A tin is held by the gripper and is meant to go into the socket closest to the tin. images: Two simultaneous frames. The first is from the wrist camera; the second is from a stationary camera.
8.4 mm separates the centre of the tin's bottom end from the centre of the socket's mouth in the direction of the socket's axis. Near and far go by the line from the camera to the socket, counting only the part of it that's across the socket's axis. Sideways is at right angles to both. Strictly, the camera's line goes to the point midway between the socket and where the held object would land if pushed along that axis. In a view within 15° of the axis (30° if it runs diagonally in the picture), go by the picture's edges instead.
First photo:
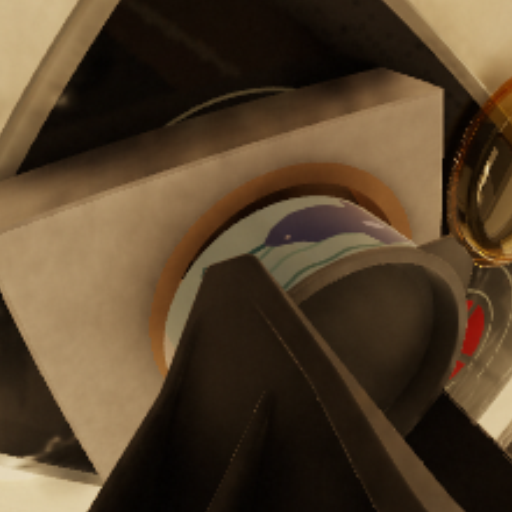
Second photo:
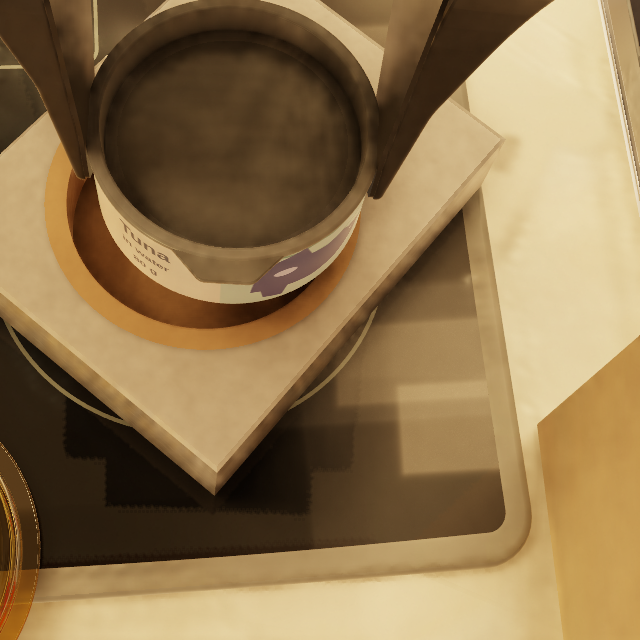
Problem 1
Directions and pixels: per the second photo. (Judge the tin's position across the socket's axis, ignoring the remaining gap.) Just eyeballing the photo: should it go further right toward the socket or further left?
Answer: It should go further left.
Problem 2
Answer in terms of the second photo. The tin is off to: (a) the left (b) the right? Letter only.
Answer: b
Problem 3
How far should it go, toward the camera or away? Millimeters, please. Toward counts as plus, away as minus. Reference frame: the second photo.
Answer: +2.1 mm
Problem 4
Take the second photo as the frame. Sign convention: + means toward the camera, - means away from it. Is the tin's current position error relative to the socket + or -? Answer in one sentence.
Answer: The error is -.
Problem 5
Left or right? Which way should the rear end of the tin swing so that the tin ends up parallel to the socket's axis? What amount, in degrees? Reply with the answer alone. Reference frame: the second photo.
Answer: 0 degrees
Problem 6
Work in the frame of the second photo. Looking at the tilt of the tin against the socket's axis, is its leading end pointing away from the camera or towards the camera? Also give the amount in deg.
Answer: 1 degree away
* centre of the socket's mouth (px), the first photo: (294, 303)
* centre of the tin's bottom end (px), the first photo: (289, 318)
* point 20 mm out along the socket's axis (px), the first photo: (333, 347)
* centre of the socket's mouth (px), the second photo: (205, 200)
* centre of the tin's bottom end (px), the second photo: (231, 179)
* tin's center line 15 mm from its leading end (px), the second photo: (233, 151)
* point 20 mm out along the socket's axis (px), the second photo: (206, 163)
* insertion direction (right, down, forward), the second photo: [-0.11, 0.34, 0.93]
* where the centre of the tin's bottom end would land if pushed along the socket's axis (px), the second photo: (230, 194)
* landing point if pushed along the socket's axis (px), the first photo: (274, 300)
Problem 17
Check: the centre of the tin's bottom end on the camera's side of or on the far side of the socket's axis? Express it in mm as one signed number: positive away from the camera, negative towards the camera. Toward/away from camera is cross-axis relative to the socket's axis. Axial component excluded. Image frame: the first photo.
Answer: -5.6
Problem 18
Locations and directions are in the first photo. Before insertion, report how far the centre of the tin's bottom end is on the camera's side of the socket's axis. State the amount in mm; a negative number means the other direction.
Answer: 5.6
